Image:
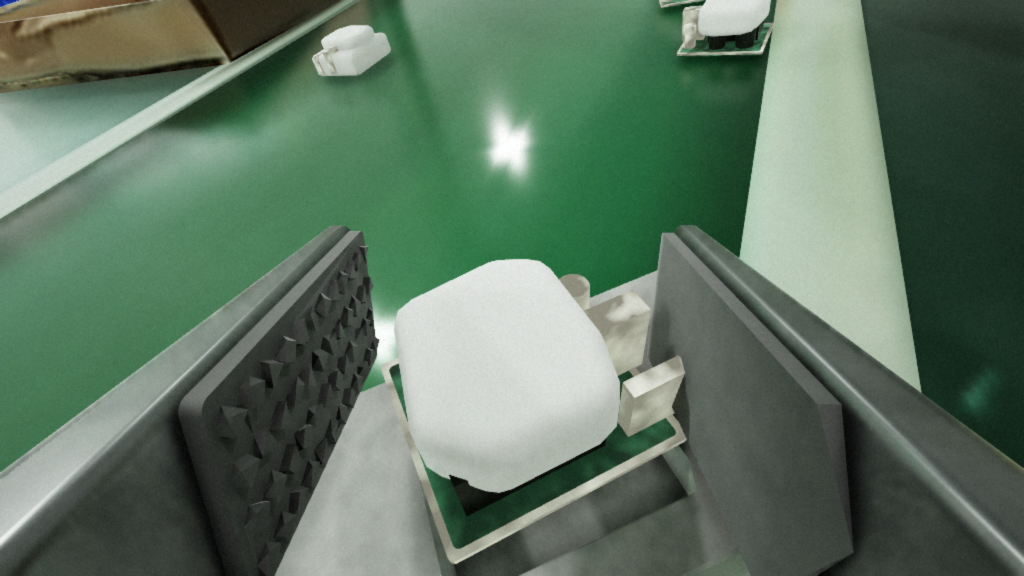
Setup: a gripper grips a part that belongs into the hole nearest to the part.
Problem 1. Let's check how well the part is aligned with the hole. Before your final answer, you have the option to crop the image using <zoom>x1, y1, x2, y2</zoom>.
<zoom>290, 6, 860, 576</zoom>
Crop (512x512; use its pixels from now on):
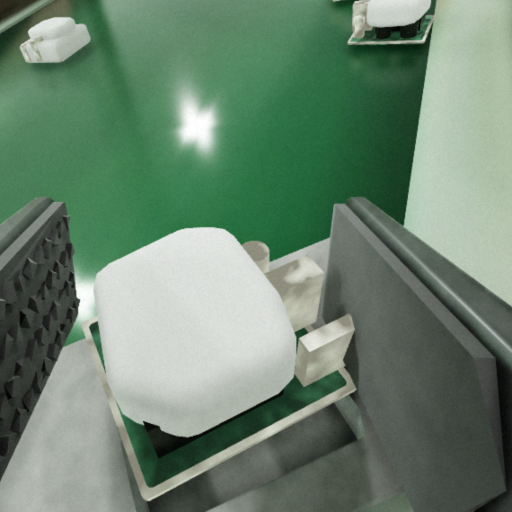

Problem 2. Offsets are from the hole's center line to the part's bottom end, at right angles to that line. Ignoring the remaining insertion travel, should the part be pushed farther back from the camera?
No.

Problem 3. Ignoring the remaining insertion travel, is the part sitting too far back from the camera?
Yes.

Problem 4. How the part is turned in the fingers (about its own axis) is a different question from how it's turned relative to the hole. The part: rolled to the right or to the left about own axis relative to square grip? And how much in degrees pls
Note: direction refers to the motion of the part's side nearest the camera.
25 deg right

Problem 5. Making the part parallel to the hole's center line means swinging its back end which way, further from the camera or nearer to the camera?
Further

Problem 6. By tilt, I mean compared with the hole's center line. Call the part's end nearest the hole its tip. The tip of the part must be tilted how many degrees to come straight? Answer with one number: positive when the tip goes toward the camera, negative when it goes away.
+5°

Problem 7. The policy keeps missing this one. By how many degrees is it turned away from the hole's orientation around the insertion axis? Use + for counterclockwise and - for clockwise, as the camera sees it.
5°

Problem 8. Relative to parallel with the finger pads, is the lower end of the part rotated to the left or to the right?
Right

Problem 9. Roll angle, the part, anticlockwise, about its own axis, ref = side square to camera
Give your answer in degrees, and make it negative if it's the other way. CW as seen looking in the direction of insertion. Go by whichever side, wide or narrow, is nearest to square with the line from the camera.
20
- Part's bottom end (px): (212, 355)
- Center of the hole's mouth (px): (220, 390)
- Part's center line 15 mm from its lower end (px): (206, 309)
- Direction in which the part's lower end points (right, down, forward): [0.09, 0.68, 0.73]
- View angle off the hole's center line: 31 deg
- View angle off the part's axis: 31 deg
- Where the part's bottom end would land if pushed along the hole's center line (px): (219, 377)
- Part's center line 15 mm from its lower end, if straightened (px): (196, 306)
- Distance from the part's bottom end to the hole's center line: 2.9 mm
